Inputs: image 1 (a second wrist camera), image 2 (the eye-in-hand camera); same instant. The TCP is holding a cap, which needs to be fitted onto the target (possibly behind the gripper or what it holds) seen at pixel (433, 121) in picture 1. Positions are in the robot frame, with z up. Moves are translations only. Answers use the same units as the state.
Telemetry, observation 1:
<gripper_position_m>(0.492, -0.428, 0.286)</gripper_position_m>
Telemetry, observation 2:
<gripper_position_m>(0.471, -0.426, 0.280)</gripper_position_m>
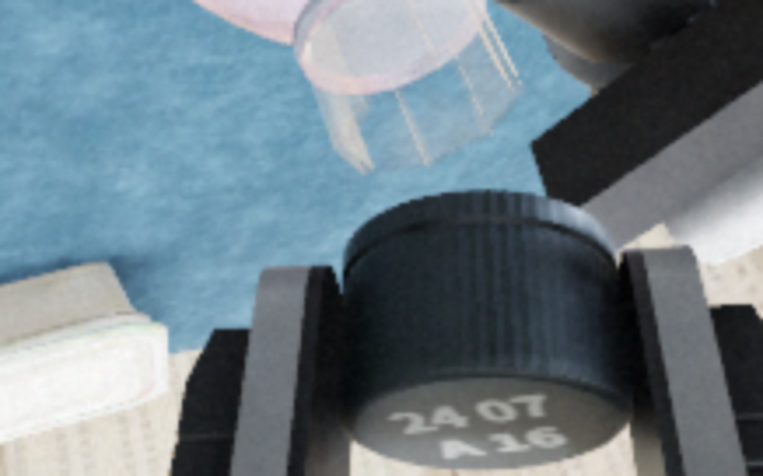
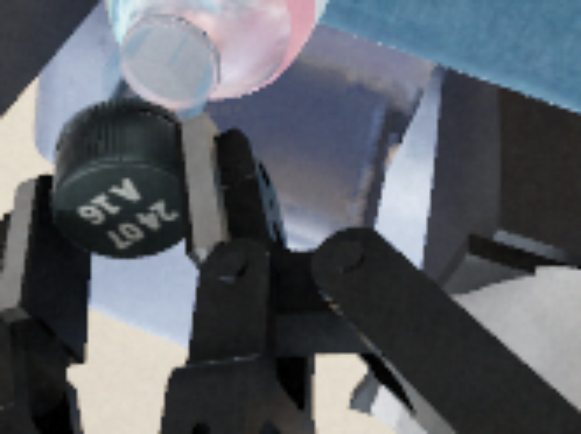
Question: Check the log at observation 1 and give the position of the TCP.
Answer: (0.492, -0.428, 0.286)
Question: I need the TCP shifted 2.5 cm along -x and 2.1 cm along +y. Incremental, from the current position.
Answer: (-0.025, 0.021, 0.000)
